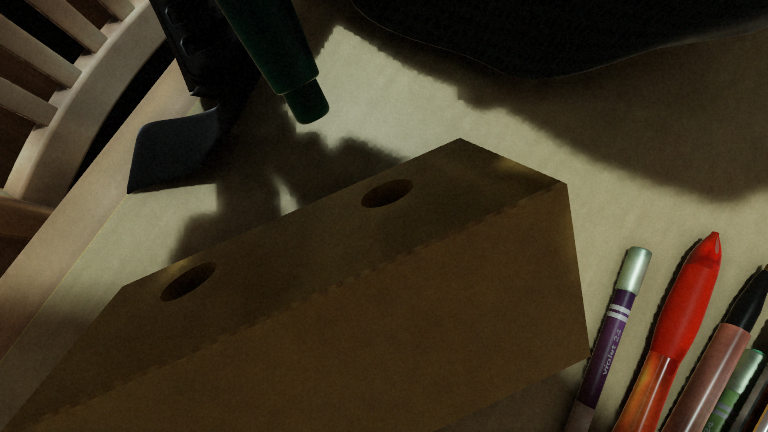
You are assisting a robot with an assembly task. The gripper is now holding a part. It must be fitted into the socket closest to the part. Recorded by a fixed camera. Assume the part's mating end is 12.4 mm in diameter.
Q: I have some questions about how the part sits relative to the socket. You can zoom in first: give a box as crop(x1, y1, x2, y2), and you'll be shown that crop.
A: crop(200, 0, 520, 320)
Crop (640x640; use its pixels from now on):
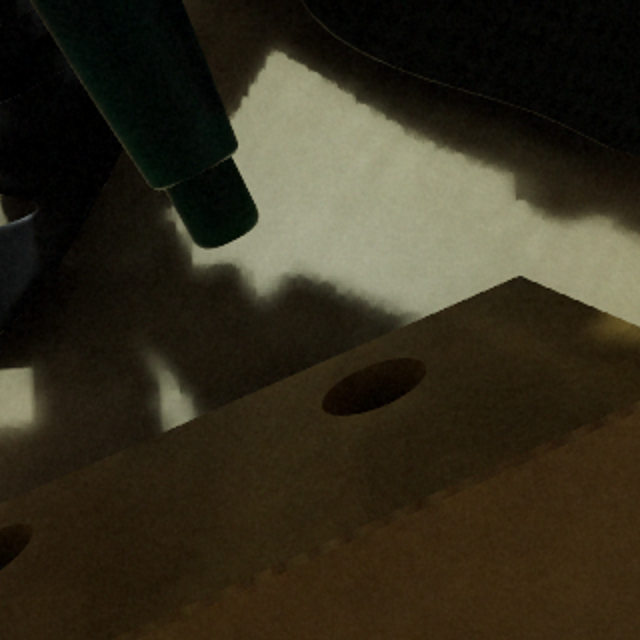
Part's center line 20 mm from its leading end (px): (134, 49)
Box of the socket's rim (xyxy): [321, 358, 426, 415]
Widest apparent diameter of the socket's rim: 112 px
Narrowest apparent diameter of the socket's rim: 43 px
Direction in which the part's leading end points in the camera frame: [0.39, 0.80, 0.46]
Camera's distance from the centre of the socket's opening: 8.2 cm
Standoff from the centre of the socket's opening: 21.3 mm
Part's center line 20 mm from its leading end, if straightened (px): (144, 45)
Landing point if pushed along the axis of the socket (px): (306, 399)

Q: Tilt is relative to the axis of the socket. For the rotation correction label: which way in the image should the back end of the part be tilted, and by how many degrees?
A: Right, 2.8°

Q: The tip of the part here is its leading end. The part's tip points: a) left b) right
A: b

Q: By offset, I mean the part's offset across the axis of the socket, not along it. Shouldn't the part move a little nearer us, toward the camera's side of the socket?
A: Yes

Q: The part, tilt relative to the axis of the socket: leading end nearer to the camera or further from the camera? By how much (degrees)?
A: Further, 1.9 degrees
